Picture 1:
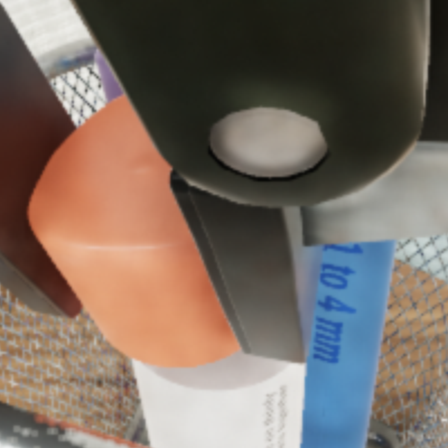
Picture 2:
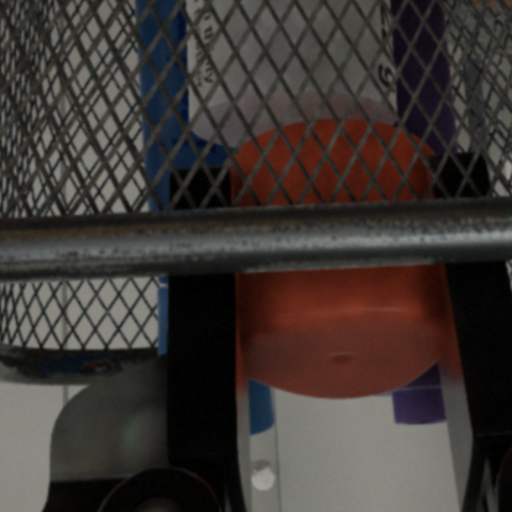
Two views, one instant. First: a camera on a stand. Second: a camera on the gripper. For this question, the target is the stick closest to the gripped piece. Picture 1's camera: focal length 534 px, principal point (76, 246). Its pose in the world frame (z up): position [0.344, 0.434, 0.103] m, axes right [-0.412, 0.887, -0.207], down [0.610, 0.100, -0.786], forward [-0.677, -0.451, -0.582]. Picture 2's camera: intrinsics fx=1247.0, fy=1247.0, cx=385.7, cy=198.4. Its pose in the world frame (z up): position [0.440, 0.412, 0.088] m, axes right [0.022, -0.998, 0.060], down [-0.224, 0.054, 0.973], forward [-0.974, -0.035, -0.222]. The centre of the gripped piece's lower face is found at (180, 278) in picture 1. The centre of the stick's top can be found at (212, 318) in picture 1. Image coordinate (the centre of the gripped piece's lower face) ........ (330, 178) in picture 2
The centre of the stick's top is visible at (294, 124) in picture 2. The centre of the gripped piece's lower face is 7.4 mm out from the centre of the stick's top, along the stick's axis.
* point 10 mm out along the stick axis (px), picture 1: (208, 268)
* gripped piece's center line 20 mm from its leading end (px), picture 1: (149, 188)
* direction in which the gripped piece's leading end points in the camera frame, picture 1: [0.33, 0.58, 0.75]
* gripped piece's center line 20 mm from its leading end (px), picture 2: (339, 324)
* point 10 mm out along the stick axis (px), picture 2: (297, 200)
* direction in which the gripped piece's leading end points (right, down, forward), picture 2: [-0.08, -0.87, 0.49]
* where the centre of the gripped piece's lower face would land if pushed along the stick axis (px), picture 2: (327, 122)
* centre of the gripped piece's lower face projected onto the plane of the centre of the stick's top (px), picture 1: (185, 314)
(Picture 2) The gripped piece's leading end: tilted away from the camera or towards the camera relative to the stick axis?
away
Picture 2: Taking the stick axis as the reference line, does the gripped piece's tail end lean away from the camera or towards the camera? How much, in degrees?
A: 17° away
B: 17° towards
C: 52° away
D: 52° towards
B
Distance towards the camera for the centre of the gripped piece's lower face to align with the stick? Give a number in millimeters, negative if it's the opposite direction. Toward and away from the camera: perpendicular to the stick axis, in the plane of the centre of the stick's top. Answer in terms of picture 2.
0
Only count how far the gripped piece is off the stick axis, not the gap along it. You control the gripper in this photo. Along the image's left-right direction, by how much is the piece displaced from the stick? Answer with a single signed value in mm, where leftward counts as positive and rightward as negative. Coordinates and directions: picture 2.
-4 mm
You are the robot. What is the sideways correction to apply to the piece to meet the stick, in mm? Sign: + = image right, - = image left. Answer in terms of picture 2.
-4 mm
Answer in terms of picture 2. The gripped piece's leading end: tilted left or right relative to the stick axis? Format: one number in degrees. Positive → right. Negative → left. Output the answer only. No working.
0
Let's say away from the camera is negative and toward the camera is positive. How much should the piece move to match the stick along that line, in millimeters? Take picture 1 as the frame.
+1 mm
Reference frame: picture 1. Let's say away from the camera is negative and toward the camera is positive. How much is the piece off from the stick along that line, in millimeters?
-1 mm
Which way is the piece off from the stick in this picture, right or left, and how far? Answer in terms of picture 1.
Left, 4 mm
